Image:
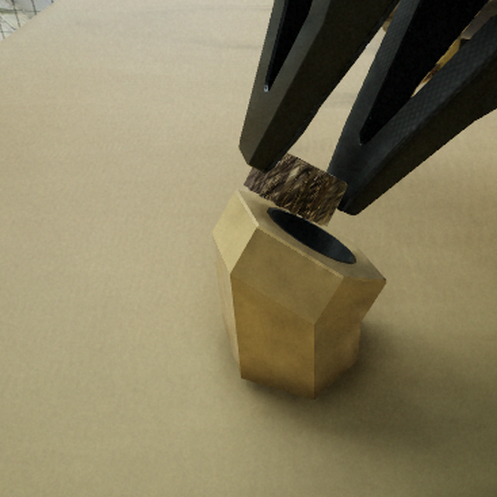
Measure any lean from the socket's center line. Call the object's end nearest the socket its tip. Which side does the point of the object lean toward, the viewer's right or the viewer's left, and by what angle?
The viewer's right, 3.7°
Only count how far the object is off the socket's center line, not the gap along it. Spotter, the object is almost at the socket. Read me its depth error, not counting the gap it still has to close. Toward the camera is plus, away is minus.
+3.0 mm
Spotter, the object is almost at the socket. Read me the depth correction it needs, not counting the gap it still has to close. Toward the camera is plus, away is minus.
-3.0 mm
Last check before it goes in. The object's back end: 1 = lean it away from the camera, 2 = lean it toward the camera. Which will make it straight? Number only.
2
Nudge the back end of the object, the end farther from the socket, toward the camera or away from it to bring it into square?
Toward the camera
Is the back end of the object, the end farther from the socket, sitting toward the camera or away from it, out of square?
Away from it
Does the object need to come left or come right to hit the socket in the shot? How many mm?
Right, 8.7 mm
